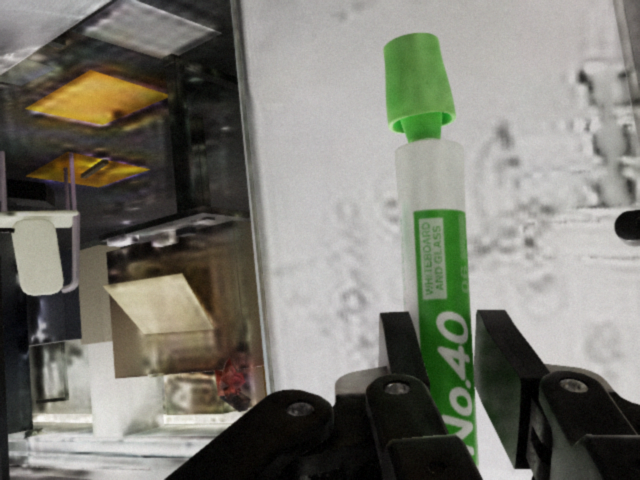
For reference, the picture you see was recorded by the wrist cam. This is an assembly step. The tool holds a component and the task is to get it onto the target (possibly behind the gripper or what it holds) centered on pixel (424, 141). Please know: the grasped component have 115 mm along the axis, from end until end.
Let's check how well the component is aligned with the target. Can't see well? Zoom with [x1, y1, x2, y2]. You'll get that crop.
[350, 90, 510, 250]
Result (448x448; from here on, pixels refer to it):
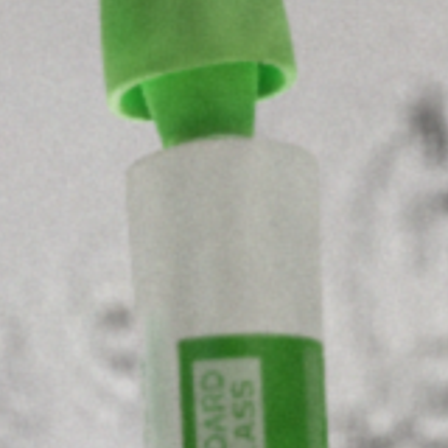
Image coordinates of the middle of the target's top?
[209, 145]
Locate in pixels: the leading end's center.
[220, 165]
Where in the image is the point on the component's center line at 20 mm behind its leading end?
[230, 369]
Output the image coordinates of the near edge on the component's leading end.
[216, 136]
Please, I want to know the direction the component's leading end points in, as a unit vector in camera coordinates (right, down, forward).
[-0.02, -0.99, 0.15]
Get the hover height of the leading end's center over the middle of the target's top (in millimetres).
2.8 mm
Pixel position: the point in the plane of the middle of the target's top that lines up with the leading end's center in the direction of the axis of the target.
[216, 136]
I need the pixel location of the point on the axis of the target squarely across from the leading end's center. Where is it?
[213, 173]
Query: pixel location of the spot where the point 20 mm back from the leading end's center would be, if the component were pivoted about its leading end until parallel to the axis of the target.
[248, 369]
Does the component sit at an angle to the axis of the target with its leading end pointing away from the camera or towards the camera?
Away
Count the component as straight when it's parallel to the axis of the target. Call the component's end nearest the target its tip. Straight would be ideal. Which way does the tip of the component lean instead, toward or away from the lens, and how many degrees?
Away from the lens, 2°
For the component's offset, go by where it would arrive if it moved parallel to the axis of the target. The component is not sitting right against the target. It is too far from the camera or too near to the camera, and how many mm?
Too near to the camera, by 2.7 mm.
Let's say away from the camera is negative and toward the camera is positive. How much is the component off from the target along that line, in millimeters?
+2.7 mm
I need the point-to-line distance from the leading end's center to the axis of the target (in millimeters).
2.8 mm
